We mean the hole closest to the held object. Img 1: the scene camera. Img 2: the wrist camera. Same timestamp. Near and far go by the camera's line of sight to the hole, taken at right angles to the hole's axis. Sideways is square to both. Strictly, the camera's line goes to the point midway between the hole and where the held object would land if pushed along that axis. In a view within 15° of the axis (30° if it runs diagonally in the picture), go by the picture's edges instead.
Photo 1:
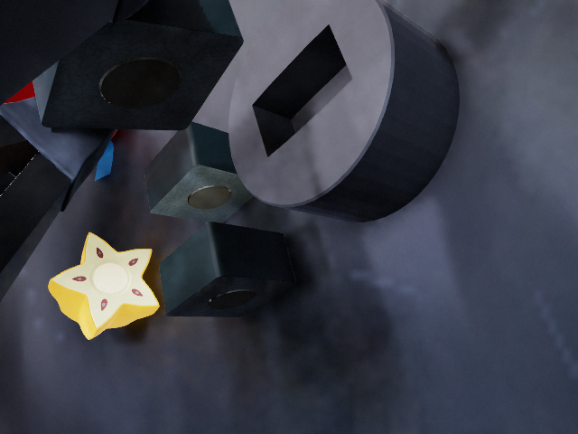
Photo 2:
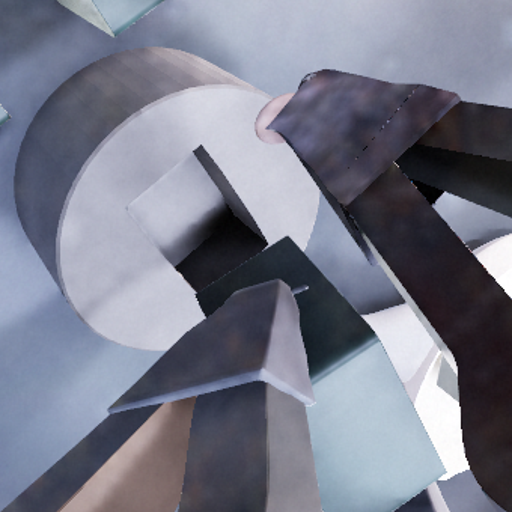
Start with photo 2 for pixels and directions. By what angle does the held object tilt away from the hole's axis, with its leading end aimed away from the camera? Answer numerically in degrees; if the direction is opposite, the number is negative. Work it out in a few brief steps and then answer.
Leading end at (278, 326)
30 mm back along its center line: (343, 421)
If it were straight, that would be at (375, 422)
The difference has a component of 19.8 px nearer to the camera
At about 3.12 px/mm, that's 19.8 / 3.12 = 6.3 mm
Its rear end leans asin(6.3 / 30) = 12° that way, so its leading end points further from the camera
Answer: 12
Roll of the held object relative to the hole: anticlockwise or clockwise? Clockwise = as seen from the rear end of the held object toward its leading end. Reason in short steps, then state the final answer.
Across its leading end, its midline runs from (235, 355) to (321, 298)
Matched to the hole, that would run from (237, 358) to (319, 295)
So it's rolled about 5° clockwise
Answer: clockwise
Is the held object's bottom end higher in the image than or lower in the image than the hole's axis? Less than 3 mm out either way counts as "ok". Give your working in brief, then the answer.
Leading end at (278, 326), hole at (203, 227)
Gap along the axis ≈ 37.2 mm
Pushed straight in, it lands at (194, 243)
Its miss has a component of 17.2 px toward the bottom of the picture
Scale that way ≈ 4.14 px/mm
Offset = 17.2 / 4.14 = 4.2 mm
Answer: lower
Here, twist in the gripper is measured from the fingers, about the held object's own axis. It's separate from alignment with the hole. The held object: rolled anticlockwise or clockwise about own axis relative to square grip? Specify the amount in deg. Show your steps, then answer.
Across its leading end, its midline runs from (235, 355) to (321, 298)
Square in the fingers, that would run from (238, 359) to (318, 294)
So it's rolled about 7° clockwise
Answer: clockwise, 7°
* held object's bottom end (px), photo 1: (201, 55)
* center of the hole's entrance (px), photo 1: (297, 93)
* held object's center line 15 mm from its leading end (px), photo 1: (144, 48)
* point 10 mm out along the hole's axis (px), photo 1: (273, 82)
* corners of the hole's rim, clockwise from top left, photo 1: (328, 22), (353, 80), (268, 158), (251, 104)
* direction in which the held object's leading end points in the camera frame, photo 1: [0.79, -0.08, 0.61]
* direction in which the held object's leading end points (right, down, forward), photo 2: [-0.35, -0.36, 0.86]
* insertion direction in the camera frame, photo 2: [-0.55, -0.41, 0.73]
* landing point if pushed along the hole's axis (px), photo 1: (304, 99)
